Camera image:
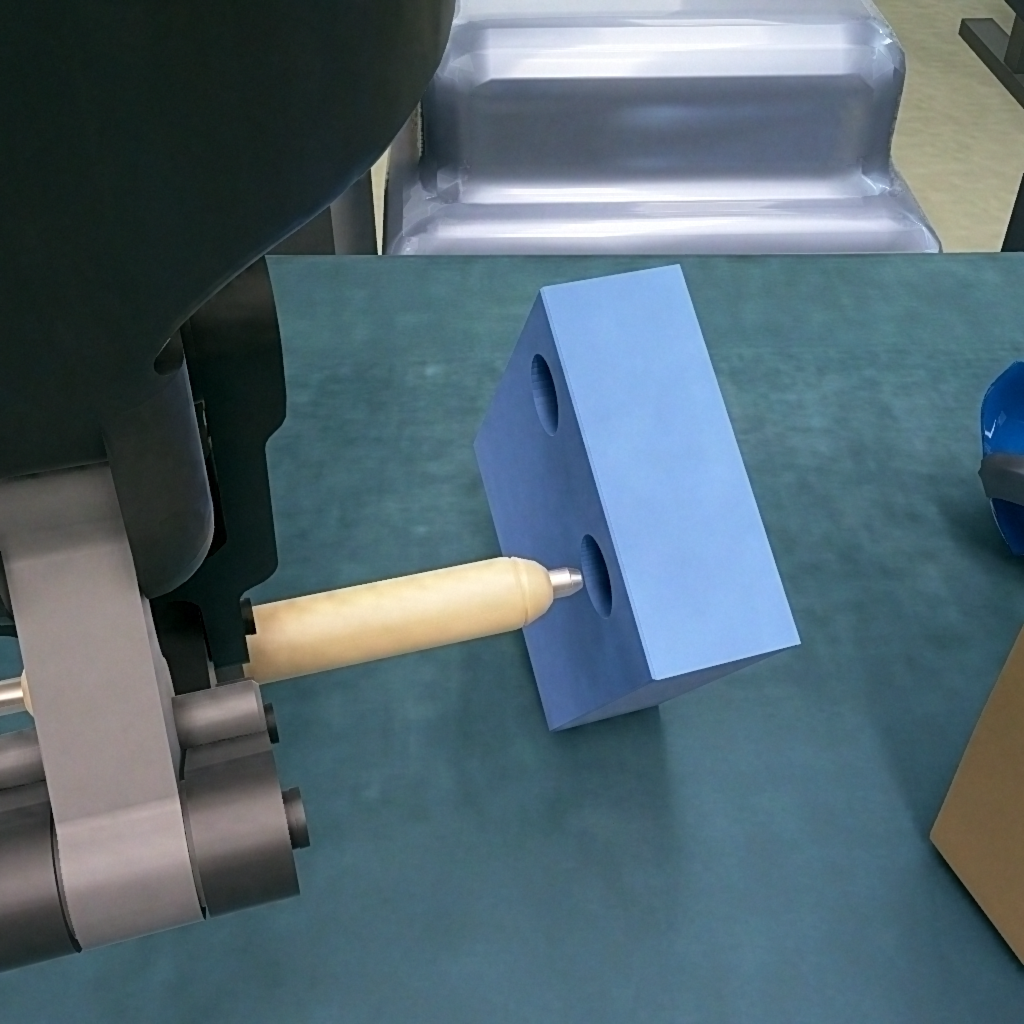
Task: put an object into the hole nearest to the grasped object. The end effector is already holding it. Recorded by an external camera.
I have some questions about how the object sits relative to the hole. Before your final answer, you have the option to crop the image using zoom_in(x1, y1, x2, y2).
zoom_in(350, 450, 680, 780)
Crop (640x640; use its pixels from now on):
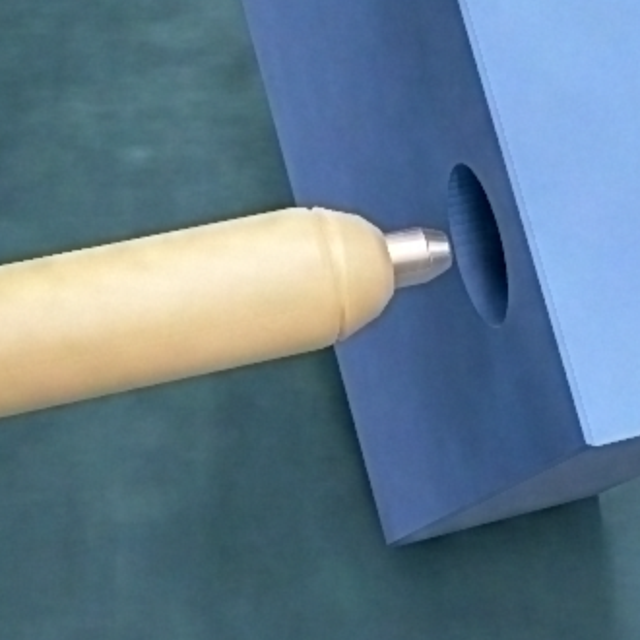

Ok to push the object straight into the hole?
Yes. It's lined up and straight, so guide it straight in.
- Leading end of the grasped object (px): (448, 249)
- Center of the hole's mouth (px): (477, 245)
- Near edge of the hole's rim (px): (501, 239)
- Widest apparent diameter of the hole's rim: 168 px
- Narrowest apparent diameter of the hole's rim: 48 px
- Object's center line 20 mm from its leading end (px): (235, 293)
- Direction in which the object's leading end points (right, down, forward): [0.95, -0.18, 0.24]
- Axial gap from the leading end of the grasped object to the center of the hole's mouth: 2.9 mm
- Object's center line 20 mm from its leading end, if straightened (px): (235, 297)
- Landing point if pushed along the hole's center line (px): (477, 242)
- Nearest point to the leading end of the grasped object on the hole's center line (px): (447, 252)
